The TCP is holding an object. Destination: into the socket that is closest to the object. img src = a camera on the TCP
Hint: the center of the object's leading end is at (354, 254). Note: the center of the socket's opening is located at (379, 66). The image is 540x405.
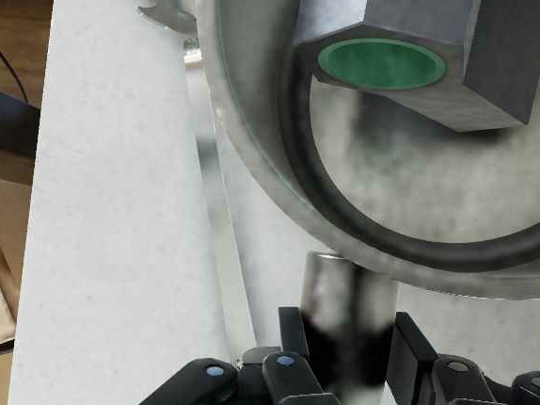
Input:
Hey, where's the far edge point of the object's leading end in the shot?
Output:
(354, 252)
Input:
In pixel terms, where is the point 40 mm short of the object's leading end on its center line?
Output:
(338, 371)
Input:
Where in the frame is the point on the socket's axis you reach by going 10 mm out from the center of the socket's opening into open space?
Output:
(373, 98)
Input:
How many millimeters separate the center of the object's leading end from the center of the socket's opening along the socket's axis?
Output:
61.0 mm
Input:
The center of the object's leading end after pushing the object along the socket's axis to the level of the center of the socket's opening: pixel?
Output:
(393, 58)
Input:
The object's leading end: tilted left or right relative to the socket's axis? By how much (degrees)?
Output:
left, 3°
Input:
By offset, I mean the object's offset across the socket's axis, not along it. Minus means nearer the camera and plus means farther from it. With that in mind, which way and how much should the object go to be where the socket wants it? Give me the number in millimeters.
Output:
+7.5 mm
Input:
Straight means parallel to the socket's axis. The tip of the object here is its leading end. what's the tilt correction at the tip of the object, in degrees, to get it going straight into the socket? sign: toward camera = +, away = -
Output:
-4°
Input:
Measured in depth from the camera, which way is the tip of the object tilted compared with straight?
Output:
Toward the camera
